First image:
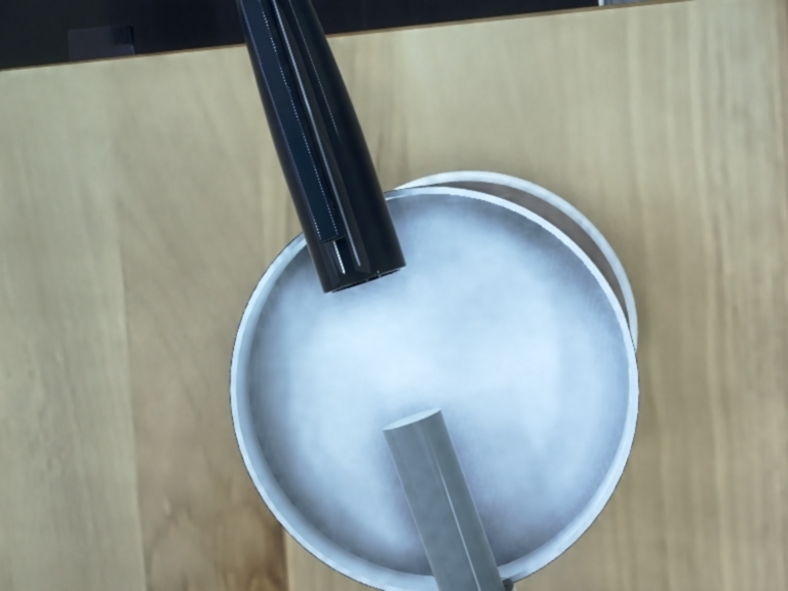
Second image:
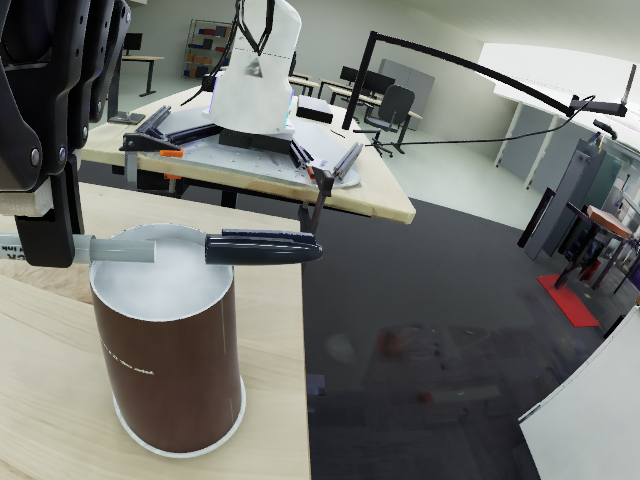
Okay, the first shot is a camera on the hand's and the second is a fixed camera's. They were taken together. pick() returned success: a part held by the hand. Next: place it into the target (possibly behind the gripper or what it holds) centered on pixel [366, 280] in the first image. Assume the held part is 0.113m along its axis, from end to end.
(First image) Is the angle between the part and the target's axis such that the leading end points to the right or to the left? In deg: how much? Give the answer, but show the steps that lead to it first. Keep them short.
Leading end at [411, 418]
20 mm back along its center line: [458, 551]
If it were straight, that would be at [456, 551]
The difference has a component of 2.1 px to the right
At about 7.01 px/mm, that's 2.1 / 7.01 = 0.3 mm
Its rear end leans asin(0.3 / 20) = 1° that way, so its leading end points to the left
=> 1° left
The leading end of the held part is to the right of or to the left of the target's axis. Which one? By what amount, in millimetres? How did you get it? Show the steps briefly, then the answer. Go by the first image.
Leading end at [411, 418], target at [366, 280]
Gap along the axis ≈ 20.7 mm
Pushed straight in, it lands at [365, 281]
Its miss has a component of 0.7 px to the left
Scale that way ≈ 7.04 px/mm
Offset = 0.7 / 7.04 = 0.1 mm
=> 0.1 mm left
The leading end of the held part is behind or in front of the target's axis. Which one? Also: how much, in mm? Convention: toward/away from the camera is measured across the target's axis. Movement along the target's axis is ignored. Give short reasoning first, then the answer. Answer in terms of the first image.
The first image: leading end at [411, 418], target at [366, 280]
The second image: leading end at [155, 252], target at [205, 249]
Let g be the gap along the axis, d the offset away from the first image's camera, and s the offset to the right in the first image
s ≈ -0.1 mm
In the first image it looks 20.8 mm out along the axis: 1.0 g + 0.04 d = 20.8
In the second image it looks 1.7 mm across the axis (down is positive): 0.69 d + 0.72 s = 1.7
Solving: g = 20.7 mm, d = 2.6 mm
=> 2.6 mm behind
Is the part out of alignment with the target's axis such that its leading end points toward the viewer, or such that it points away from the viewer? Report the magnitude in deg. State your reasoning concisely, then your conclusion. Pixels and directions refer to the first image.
If it were straight, the part would be seen about 98° from end-on
It's seen about 97° from end-on
Its rear end leans 98 - 97 = 1° toward the viewer, so its leading end points away from the viewer
=> 1° away
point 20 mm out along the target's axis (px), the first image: [411, 416]
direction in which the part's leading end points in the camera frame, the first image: [-0.33, -0.94, 0.03]
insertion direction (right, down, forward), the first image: [-0.32, -0.95, 0.01]
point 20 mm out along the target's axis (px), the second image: [156, 248]
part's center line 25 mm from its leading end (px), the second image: [97, 250]
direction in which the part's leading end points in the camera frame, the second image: [0.90, 0.03, 0.43]
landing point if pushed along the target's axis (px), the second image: [205, 253]
